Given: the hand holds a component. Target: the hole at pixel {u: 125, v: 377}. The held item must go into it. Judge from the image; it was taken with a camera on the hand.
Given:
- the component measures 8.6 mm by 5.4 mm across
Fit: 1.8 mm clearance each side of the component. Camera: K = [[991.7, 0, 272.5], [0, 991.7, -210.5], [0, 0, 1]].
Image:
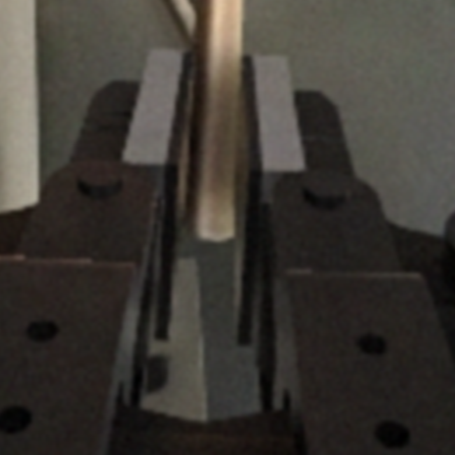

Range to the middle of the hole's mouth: 16.5 cm
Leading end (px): (207, 233)
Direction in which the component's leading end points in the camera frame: [-0.06, 1.00, 0.01]
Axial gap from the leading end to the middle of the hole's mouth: 0.0157 m

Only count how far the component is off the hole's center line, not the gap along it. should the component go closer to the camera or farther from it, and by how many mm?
closer to the camera, 7.4 mm

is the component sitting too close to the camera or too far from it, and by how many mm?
too far from the camera, 7.4 mm

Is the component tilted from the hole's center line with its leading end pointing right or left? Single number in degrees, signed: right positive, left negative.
-7.1

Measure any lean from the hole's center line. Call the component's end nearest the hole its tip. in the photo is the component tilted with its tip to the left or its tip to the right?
left
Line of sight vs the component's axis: 65.1 degrees

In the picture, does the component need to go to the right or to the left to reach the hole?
It needs to go to the left.

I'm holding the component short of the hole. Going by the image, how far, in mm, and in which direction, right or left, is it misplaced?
13.3 mm, right

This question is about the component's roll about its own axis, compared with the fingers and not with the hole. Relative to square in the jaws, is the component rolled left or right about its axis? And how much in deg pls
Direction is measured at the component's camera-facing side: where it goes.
Right, 2.3 degrees
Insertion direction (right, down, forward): [0.06, 1.00, 0.01]
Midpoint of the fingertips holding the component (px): (213, 135)
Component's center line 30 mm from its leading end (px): (219, 36)
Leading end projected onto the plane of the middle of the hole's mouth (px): (214, 336)
